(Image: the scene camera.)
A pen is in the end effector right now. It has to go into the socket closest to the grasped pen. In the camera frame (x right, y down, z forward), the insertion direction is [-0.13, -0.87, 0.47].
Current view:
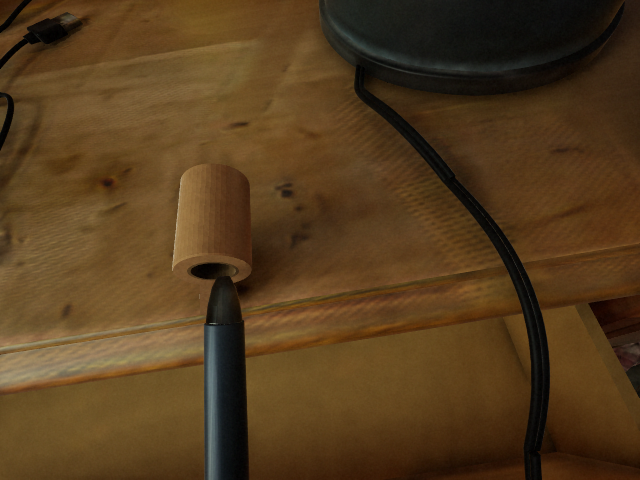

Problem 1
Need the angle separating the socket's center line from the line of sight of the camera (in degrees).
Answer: 66.4 degrees

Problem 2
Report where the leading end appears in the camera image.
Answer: (223, 275)

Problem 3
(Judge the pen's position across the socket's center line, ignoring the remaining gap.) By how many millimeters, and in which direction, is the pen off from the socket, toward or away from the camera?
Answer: 3.1 mm toward the camera

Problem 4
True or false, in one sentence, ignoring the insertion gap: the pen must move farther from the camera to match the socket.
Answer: True, it must move farther from the camera.

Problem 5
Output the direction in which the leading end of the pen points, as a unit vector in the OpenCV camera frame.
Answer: [-0.08, -0.97, 0.22]

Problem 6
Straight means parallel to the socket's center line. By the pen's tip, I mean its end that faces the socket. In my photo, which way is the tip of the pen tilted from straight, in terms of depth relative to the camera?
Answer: Toward the camera

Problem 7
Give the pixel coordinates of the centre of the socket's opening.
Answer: (213, 271)

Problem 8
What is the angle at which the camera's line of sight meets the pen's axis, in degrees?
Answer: 82.2 degrees

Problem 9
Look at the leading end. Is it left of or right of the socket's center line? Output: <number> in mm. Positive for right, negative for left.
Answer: +2.6

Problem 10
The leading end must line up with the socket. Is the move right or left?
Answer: left

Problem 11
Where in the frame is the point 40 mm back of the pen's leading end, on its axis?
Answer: (226, 440)

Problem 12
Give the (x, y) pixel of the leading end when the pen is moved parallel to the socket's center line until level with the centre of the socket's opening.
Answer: (223, 267)

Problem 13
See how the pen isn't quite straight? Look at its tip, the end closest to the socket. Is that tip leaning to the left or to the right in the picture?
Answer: Left

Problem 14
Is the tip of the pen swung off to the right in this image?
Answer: No.
